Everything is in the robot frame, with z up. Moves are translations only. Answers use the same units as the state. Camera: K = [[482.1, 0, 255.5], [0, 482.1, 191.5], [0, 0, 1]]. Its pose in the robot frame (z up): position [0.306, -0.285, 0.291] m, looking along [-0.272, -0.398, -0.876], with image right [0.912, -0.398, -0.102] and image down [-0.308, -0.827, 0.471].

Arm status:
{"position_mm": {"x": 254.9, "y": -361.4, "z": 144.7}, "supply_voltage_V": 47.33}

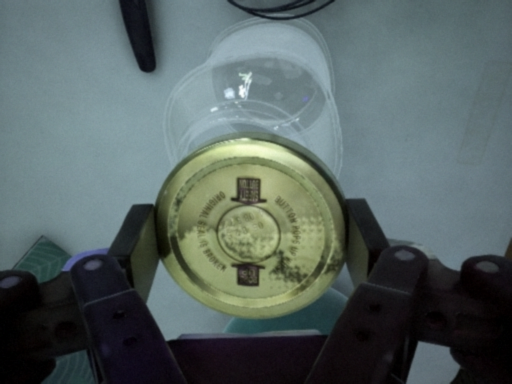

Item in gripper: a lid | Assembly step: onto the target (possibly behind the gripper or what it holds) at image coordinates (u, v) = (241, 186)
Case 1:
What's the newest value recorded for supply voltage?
47.33 V
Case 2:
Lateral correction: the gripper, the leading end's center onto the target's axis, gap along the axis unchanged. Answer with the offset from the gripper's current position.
{"x": -6.6, "y": 3.7, "z": 0.0}
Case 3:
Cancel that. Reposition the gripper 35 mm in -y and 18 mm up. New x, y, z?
{"x": 254.9, "y": -396.4, "z": 162.7}
